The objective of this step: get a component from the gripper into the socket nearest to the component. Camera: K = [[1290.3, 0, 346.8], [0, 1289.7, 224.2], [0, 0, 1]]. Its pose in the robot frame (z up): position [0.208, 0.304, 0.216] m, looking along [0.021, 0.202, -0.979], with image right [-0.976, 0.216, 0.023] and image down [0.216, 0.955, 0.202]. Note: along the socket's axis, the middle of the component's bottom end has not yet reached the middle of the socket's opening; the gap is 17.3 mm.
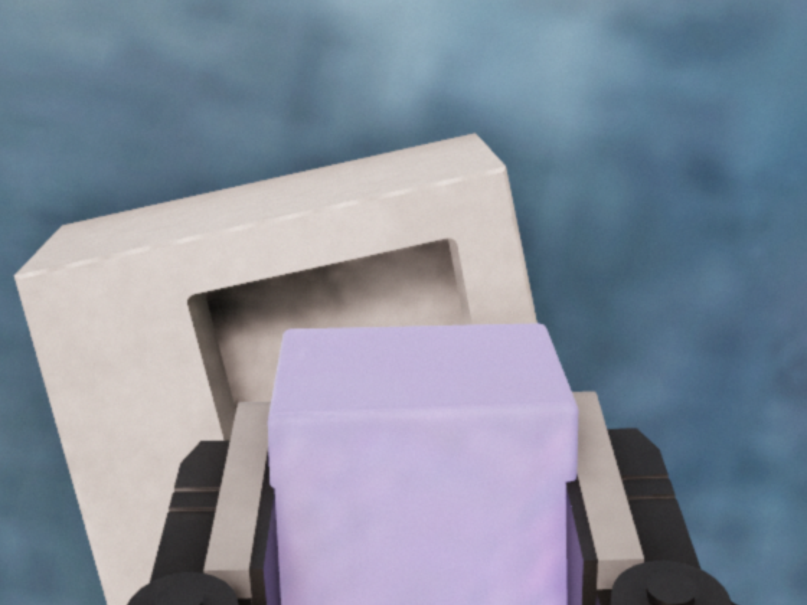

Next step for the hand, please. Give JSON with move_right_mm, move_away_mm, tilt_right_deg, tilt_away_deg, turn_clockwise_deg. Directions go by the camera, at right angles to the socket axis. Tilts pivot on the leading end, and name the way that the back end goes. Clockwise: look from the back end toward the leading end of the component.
{"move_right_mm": -9.2, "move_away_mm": -3.4, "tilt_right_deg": 4, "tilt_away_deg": 0, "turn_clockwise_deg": -10}
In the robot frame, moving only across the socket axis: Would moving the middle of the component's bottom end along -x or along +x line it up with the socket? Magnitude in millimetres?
+x, 8.9 mm
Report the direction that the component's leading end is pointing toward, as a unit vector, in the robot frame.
[-0.06, 0.01, -1.00]
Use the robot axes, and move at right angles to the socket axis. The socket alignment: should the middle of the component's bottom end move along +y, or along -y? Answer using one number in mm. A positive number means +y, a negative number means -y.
-4.1
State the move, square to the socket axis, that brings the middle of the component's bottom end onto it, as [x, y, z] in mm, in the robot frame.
[8.9, -4.1, 0.0]
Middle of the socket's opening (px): (349, 390)
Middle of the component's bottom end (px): (417, 442)
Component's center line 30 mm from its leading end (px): (420, 530)
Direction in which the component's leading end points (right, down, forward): [0.04, -0.20, 0.98]
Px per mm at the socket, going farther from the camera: 5.9
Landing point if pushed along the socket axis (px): (408, 402)
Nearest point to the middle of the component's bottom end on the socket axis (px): (352, 429)
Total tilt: 4°
